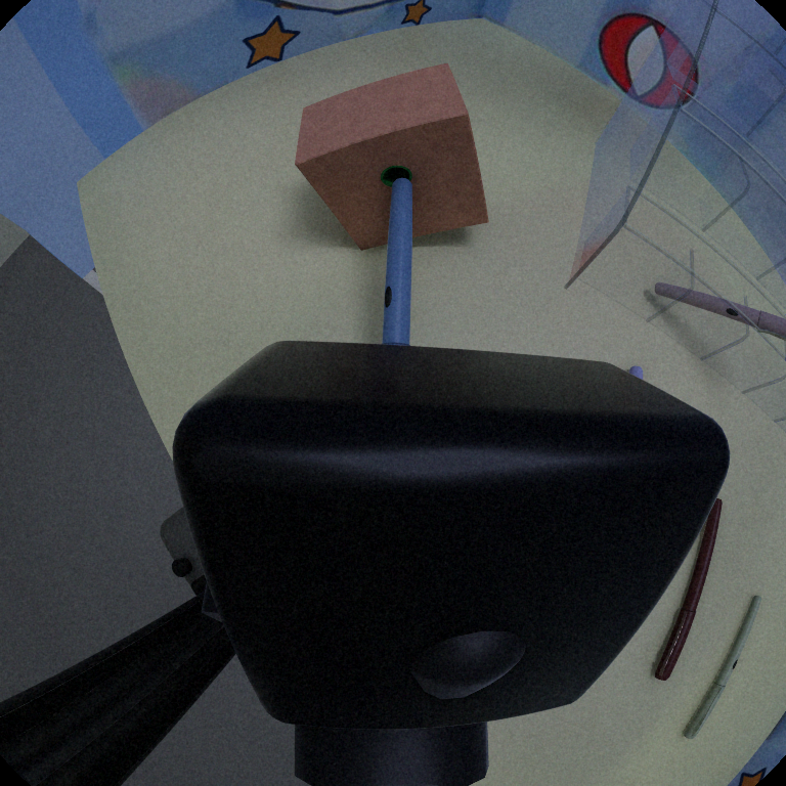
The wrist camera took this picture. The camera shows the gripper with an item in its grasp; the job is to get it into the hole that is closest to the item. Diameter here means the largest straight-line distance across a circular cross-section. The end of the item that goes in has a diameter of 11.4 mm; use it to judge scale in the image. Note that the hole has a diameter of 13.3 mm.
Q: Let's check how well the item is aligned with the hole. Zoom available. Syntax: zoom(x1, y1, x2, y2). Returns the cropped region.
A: zoom(330, 110, 440, 220)
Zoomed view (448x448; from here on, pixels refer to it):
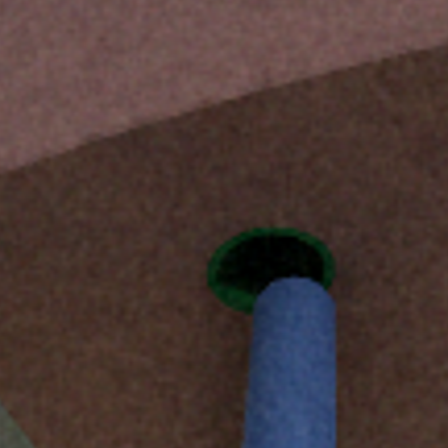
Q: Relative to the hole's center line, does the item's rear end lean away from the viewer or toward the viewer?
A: away
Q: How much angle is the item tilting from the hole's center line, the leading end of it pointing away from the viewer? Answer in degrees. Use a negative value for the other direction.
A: -10
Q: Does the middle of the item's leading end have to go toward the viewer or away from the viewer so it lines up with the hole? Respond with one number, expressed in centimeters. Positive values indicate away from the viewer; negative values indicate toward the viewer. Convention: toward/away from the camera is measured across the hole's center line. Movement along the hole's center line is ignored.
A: -0.21
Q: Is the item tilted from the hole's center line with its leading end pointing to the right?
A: yes
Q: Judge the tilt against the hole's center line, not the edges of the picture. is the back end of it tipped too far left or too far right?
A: left
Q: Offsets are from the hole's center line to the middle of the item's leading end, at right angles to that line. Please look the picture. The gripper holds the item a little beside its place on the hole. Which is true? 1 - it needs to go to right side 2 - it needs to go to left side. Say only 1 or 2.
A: 2
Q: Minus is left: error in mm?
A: 2.6 mm
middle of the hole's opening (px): (271, 272)
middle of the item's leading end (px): (295, 294)
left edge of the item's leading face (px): (257, 294)
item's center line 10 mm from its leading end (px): (292, 358)
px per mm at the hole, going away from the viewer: 5.6
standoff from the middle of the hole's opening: 0.24 cm
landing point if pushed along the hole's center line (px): (293, 281)
